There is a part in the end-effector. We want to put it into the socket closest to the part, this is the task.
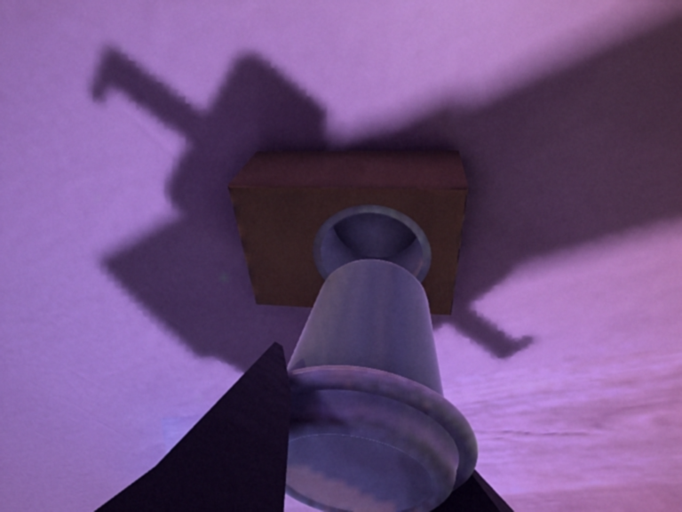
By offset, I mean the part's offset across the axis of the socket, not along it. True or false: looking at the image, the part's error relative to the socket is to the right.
True

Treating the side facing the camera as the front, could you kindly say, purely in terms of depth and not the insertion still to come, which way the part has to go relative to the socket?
Toward the back
